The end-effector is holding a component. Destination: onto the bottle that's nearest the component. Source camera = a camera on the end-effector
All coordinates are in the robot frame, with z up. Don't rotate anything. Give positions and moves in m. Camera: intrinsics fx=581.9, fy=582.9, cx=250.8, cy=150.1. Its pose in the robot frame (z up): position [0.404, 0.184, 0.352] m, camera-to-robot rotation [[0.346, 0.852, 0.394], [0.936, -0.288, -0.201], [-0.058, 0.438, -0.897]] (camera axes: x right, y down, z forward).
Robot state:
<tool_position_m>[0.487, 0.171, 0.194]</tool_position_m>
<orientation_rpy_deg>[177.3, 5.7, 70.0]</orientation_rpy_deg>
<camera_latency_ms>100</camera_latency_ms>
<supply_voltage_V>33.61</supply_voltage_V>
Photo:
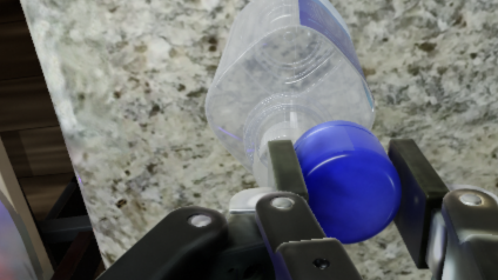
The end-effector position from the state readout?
[0.487, 0.171, 0.194]
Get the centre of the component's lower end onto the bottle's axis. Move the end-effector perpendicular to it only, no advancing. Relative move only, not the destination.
[0.003, -0.016, 0.000]
